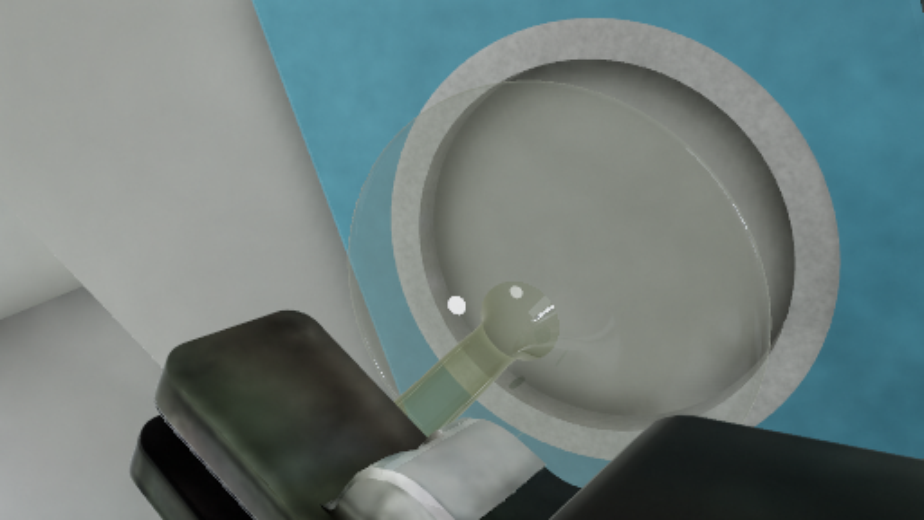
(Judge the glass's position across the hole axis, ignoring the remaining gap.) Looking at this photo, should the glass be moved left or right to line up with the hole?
It should be moved left.

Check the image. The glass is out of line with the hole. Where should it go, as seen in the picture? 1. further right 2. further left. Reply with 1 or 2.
2

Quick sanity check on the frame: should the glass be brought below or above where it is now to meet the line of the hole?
Below

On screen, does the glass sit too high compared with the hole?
Yes
